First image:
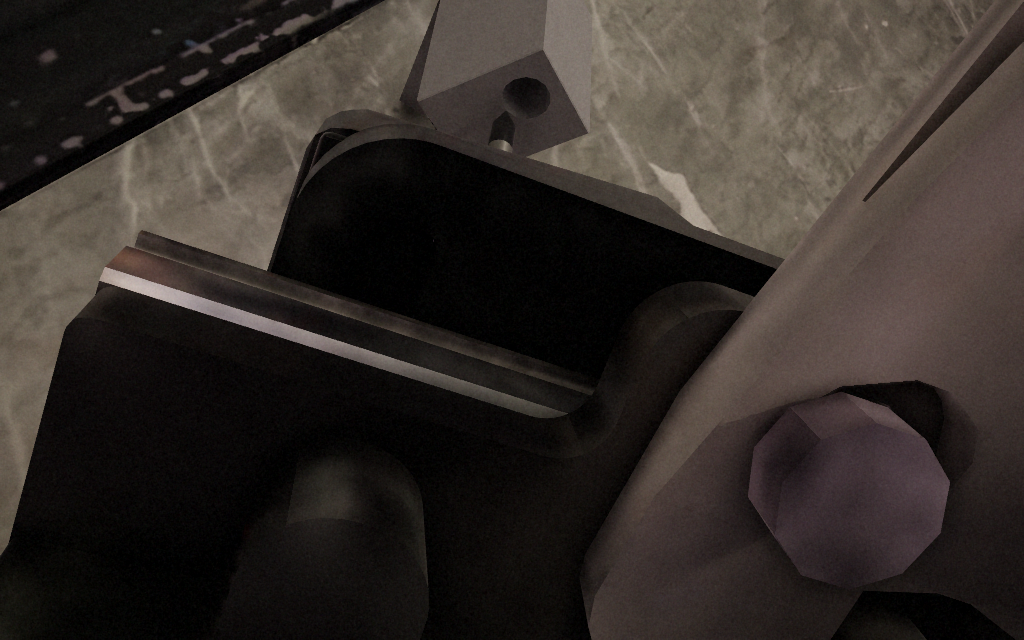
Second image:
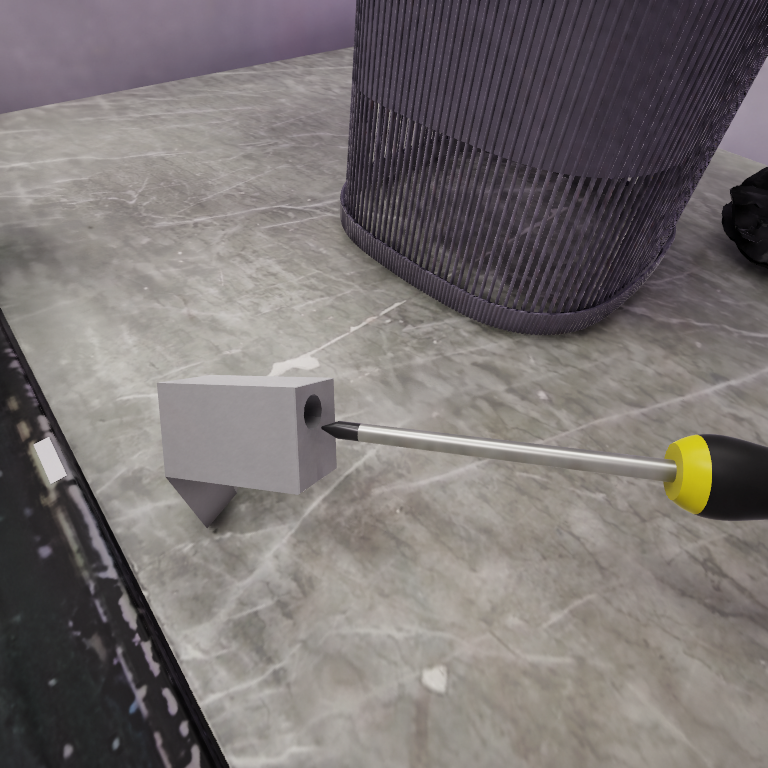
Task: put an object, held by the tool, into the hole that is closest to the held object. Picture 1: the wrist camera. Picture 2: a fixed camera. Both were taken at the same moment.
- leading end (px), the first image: (506, 112)
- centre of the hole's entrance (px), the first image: (526, 98)
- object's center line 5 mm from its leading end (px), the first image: (503, 125)
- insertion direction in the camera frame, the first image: [0.07, -0.71, 0.70]
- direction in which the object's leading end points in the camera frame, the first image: [0.10, -0.75, 0.65]
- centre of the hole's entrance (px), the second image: (313, 412)
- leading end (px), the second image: (321, 427)
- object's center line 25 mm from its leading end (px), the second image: (393, 436)
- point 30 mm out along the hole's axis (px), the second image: (397, 416)
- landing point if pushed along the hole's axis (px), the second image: (313, 427)
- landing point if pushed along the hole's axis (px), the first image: (507, 104)

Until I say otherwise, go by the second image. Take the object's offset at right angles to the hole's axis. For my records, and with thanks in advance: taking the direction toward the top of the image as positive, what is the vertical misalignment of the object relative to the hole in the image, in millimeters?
-5.0 mm

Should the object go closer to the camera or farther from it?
Closer

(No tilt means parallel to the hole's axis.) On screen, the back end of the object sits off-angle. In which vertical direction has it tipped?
Down

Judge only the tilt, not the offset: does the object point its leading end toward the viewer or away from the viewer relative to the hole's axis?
toward

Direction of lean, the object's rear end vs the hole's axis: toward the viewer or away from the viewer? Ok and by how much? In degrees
away, 3°
